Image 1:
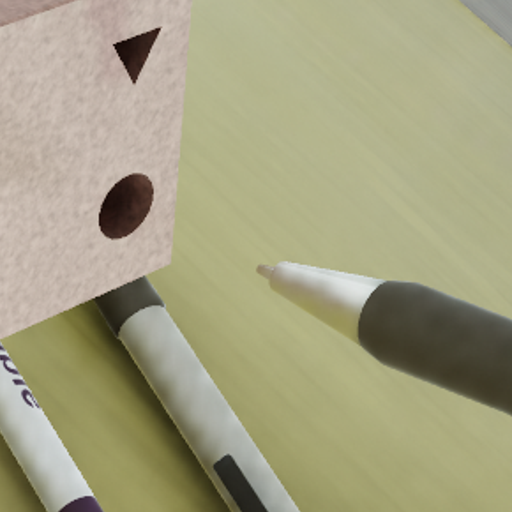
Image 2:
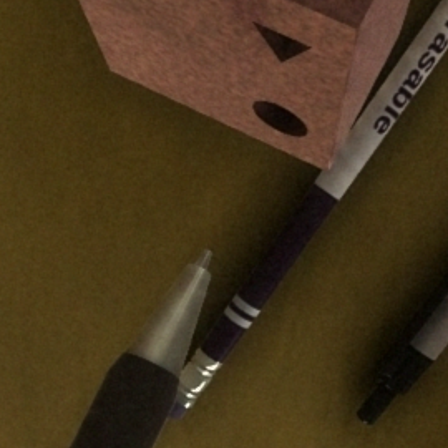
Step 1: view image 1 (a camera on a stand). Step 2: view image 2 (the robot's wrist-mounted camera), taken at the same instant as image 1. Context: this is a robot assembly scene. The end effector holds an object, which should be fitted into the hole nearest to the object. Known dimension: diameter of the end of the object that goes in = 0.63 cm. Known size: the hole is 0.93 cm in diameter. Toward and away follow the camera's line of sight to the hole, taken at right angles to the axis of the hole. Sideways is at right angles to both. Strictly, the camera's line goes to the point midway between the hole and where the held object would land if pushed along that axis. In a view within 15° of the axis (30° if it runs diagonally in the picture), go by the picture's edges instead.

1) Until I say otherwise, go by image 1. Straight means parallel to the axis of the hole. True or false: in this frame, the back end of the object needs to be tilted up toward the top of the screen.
False

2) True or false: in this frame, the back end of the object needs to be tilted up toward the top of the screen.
False

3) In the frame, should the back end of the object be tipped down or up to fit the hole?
down

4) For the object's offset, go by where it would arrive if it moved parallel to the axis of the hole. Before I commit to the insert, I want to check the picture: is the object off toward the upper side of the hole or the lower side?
It's off toward the upper side in the picture.

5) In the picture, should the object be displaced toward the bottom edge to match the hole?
Yes

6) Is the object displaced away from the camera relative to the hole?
No

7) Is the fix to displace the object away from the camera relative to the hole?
Yes
